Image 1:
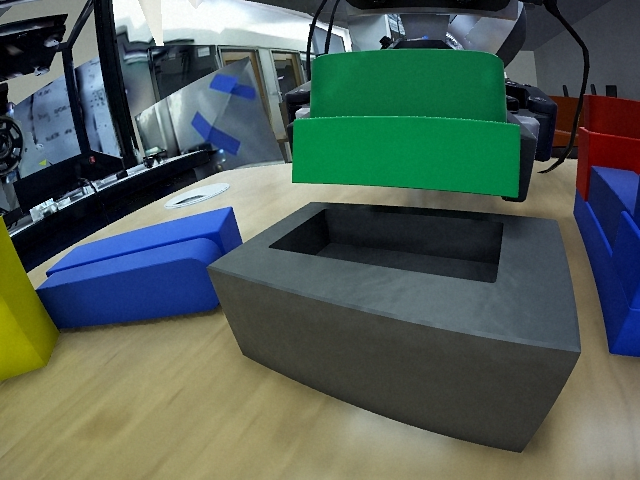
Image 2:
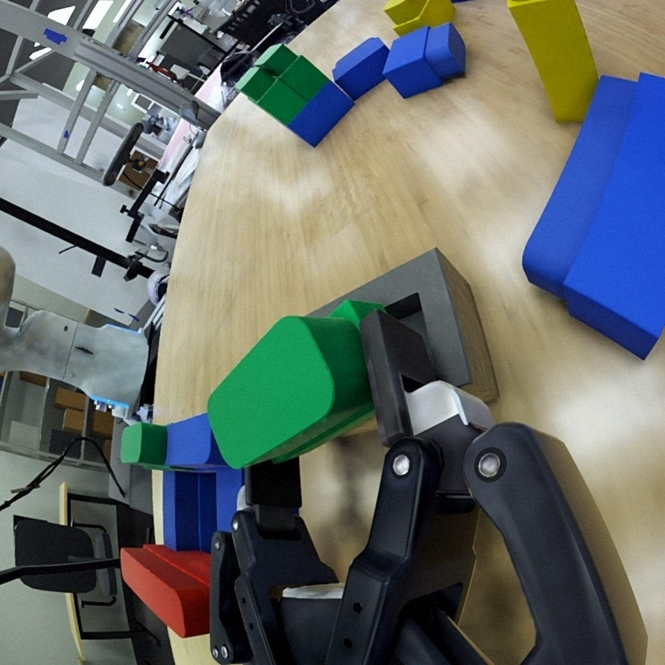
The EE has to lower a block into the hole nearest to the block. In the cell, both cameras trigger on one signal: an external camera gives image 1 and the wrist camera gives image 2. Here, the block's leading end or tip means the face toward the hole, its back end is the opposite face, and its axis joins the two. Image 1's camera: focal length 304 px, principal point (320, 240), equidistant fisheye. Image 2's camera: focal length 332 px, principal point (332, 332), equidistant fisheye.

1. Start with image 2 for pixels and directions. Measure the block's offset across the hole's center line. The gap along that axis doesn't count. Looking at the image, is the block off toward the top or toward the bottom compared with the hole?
It's off toward the bottom of the image.
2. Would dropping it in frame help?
No
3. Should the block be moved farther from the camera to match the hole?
Yes
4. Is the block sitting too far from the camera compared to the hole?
No
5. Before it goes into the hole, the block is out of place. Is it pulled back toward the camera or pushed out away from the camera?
Pulled back
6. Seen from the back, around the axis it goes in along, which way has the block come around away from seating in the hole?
Counterclockwise
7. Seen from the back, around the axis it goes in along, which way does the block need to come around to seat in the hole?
Clockwise
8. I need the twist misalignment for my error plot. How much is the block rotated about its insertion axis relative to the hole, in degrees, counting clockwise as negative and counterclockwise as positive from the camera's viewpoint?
13°
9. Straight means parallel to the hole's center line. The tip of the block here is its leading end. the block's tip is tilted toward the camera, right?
no
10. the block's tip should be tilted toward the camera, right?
yes
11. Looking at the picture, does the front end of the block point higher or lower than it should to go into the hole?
higher
